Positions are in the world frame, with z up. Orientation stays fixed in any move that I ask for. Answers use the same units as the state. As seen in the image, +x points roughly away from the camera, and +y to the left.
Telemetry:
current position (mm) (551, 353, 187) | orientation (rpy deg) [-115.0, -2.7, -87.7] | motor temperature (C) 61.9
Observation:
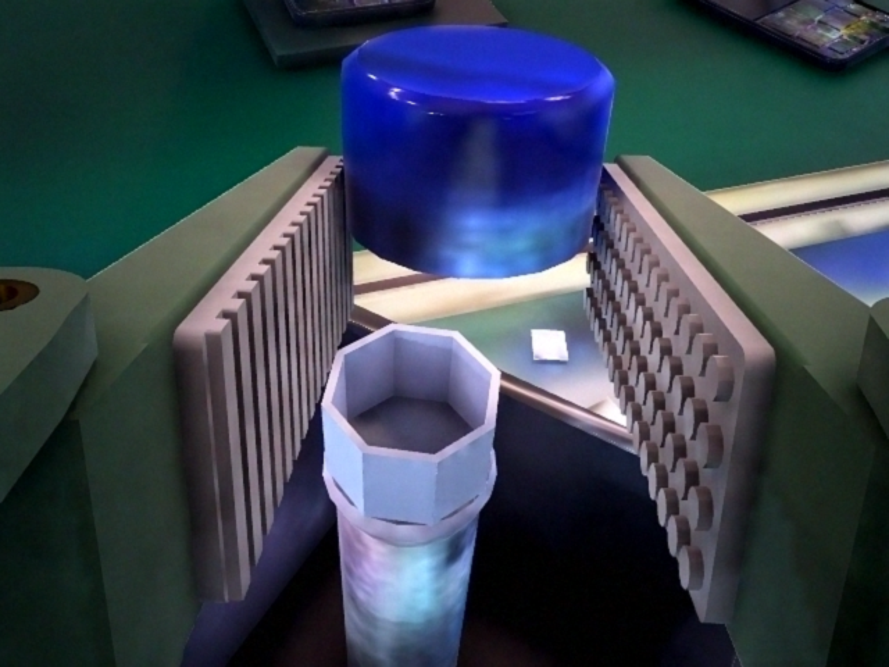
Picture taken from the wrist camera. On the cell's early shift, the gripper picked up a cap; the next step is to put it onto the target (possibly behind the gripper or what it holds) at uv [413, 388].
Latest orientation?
[-115.0, -2.7, -87.7]

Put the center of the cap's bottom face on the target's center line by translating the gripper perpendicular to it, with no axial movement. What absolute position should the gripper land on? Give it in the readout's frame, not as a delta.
(544, 359, 187)
